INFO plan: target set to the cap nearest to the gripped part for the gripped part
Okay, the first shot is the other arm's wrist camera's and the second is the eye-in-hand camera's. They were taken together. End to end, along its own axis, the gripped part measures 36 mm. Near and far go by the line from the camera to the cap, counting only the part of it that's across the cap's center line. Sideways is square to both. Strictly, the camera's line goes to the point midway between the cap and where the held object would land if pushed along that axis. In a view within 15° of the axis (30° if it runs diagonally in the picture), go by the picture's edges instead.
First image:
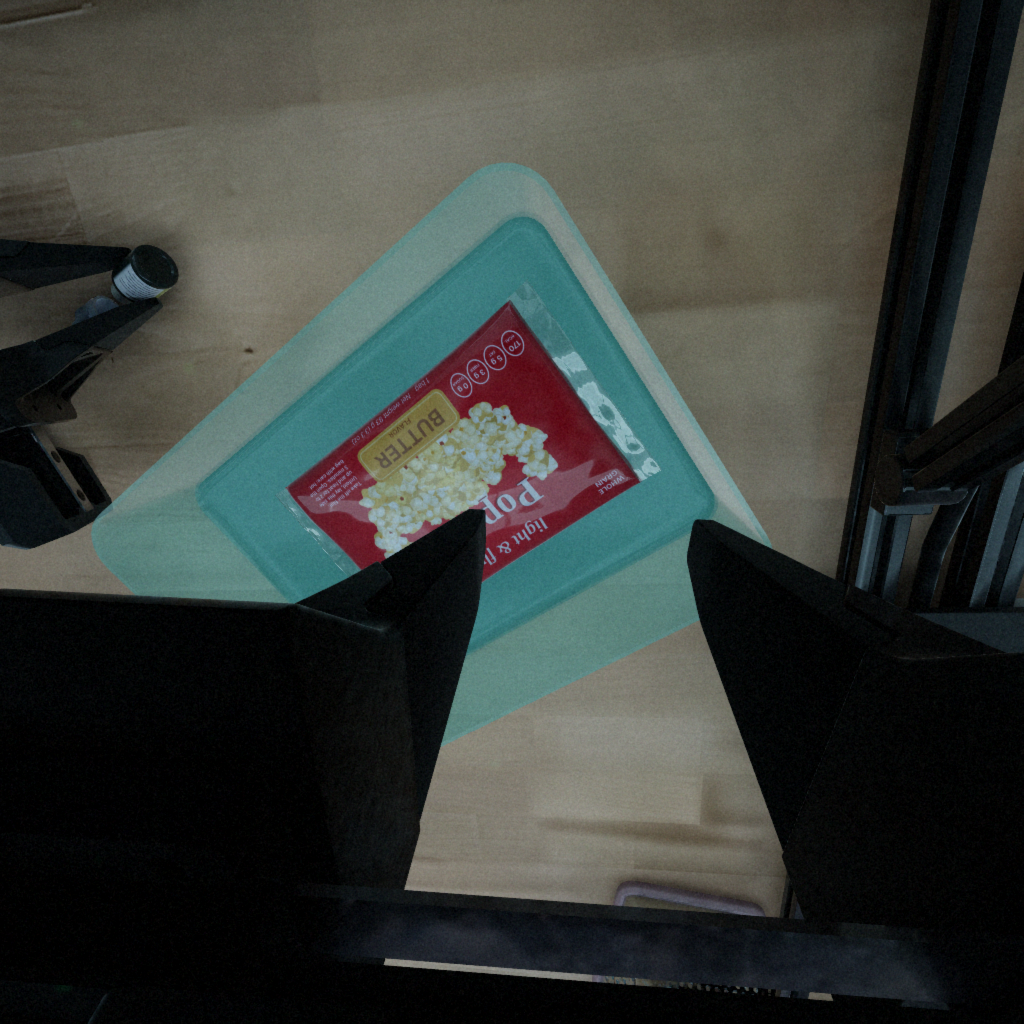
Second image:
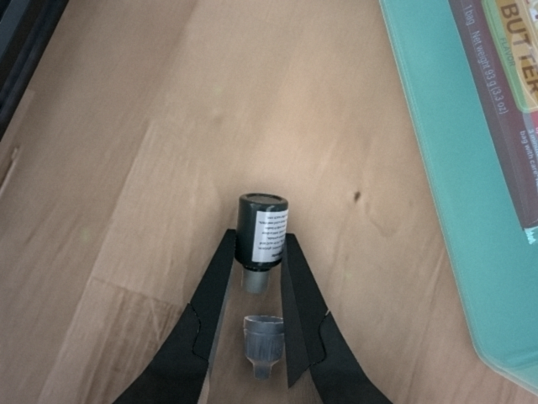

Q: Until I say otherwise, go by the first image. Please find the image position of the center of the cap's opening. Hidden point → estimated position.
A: [110, 313]
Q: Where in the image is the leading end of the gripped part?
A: [124, 293]
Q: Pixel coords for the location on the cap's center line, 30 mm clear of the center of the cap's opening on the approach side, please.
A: [158, 291]
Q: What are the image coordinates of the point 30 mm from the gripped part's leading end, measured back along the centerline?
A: [151, 270]
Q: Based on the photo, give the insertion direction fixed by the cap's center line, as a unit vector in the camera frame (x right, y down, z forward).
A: [-0.94, 0.26, 0.22]
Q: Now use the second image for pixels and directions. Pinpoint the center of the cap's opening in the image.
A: [266, 319]
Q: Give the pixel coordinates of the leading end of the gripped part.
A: [254, 286]
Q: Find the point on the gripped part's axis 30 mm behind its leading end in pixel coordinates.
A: [262, 213]
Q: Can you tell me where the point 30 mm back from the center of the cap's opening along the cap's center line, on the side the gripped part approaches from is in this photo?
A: [272, 241]
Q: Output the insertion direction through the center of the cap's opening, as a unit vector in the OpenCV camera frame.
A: [-0.08, 0.99, -0.15]
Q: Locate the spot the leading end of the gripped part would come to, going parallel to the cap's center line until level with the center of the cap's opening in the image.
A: [252, 318]
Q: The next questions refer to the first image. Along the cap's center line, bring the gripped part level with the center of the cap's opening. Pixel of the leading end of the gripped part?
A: [104, 301]
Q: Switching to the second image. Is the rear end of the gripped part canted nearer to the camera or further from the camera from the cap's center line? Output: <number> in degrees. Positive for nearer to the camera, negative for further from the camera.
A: +22
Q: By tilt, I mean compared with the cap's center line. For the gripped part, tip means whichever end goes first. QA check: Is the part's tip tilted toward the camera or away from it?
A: The tip is tilted 22° away from the camera.
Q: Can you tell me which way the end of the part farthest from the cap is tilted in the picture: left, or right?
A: Right
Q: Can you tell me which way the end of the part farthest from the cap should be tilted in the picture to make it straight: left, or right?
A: Left
